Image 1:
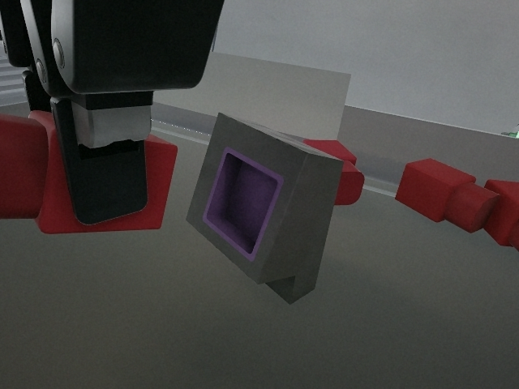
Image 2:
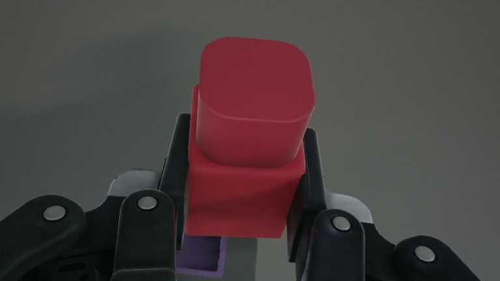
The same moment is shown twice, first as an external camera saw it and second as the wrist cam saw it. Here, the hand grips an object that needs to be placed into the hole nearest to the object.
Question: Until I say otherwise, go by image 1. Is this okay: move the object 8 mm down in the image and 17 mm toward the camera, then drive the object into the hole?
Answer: No. Roll the object 5° clockwise, as seen from its rear end. Then make that move, and slide it straight in.
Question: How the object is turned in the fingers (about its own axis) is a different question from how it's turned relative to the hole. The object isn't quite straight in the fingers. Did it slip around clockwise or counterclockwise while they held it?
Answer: It slipped around counterclockwise, 5 degrees.
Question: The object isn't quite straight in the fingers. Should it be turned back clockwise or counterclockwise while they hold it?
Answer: It should be turned back clockwise, 5 degrees.
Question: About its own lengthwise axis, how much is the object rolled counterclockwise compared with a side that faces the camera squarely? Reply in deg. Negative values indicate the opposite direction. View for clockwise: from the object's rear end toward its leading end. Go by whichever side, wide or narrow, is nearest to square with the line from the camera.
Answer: -15
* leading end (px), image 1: x=149, y=176
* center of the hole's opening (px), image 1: x=238, y=201
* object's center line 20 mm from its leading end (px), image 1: x=95, y=172
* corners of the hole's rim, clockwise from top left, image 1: x=227, y=151, x=278, y=181, x=250, y=255, x=205, y=217
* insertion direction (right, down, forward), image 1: [0.68, 0.04, 0.74]
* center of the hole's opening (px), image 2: x=181, y=227
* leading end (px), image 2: x=233, y=194
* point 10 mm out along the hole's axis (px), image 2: x=180, y=215
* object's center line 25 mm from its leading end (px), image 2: x=242, y=152
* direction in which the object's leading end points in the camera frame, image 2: [-0.13, 0.60, 0.79]
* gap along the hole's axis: 33 mm
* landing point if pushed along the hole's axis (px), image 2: x=226, y=235
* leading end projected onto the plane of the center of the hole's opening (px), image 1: x=214, y=181
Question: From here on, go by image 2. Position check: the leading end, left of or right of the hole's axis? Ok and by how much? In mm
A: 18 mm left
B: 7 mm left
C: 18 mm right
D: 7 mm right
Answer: C
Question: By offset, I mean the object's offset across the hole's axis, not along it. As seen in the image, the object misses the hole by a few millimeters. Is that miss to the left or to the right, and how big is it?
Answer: To the right, 18 mm
